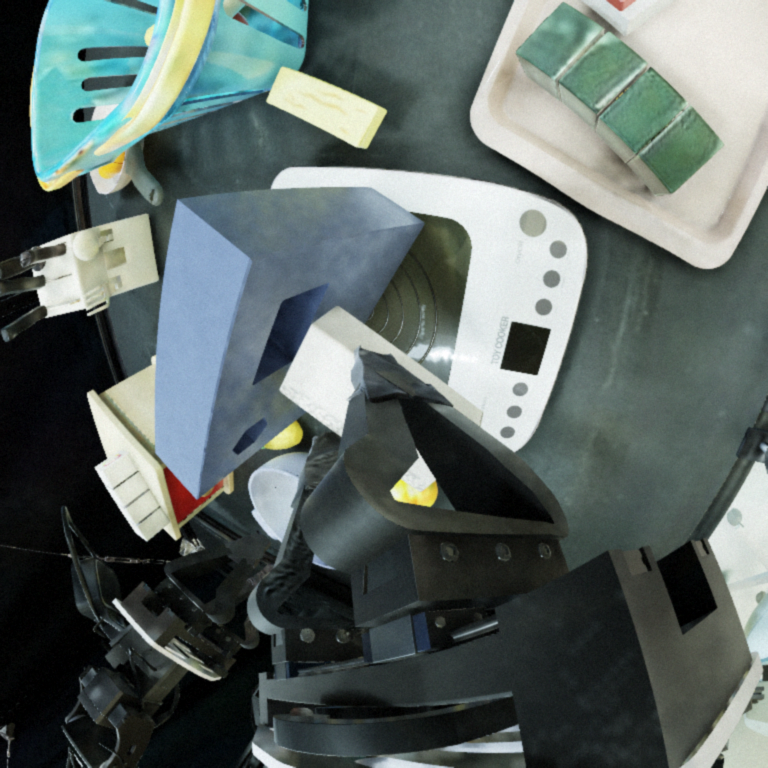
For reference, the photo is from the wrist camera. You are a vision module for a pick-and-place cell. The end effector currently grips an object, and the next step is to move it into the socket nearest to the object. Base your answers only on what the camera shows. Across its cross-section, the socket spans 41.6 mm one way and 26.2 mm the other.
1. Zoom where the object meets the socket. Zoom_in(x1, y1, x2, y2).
zoom_in(220, 230, 390, 400)
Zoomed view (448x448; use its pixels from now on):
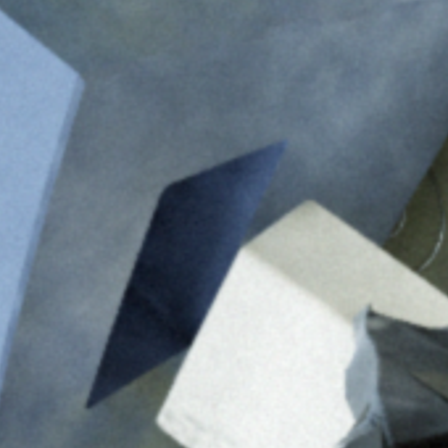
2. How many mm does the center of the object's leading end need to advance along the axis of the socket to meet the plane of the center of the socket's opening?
5.2 mm
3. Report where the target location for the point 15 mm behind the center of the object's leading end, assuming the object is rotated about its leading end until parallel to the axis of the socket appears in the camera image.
(302,375)
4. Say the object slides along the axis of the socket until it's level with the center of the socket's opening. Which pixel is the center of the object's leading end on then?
(203,290)
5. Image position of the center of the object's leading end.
(228,311)
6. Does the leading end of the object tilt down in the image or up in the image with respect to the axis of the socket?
down
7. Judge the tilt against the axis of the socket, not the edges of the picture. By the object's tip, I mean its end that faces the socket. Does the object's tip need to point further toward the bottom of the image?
No
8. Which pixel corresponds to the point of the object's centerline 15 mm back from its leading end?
(308,370)
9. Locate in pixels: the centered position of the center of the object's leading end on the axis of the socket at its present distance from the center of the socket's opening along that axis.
(208,299)
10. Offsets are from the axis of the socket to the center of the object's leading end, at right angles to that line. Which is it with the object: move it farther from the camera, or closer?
Move it closer to the camera, 10.2 mm.
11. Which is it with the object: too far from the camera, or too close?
Too far from the camera, 10.2 mm.
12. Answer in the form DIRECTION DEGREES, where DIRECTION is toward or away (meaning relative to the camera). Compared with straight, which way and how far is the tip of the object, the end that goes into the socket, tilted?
toward 6.9
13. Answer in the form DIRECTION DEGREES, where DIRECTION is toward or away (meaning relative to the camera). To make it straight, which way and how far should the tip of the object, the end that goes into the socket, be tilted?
away 6.9
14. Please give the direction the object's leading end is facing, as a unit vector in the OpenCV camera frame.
[-0.81, -0.59, -0.02]
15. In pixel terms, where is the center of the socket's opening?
(182,276)
